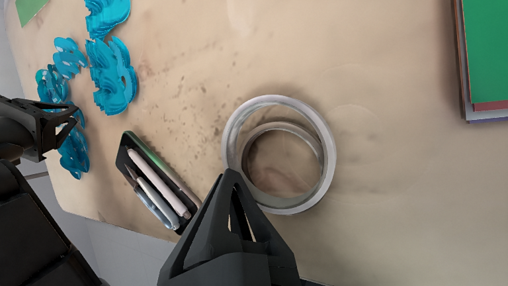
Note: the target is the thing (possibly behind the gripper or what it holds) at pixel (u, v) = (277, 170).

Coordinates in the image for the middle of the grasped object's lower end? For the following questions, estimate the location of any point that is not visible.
(276, 152)
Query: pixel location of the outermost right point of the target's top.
(329, 179)
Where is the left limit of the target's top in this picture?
(236, 163)
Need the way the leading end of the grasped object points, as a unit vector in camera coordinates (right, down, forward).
[0.48, -0.15, 0.87]
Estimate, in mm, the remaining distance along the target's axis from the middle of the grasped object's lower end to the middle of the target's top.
5.8 mm
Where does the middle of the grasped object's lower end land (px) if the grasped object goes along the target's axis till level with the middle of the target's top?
(278, 151)
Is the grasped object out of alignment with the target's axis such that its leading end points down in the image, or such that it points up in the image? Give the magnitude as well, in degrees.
Down, 0.7 degrees
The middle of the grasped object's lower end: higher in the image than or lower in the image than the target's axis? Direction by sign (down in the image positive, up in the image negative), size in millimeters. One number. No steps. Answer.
-17.6
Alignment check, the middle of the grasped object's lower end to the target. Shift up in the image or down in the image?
Down
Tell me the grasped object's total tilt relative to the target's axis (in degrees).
0.8 degrees
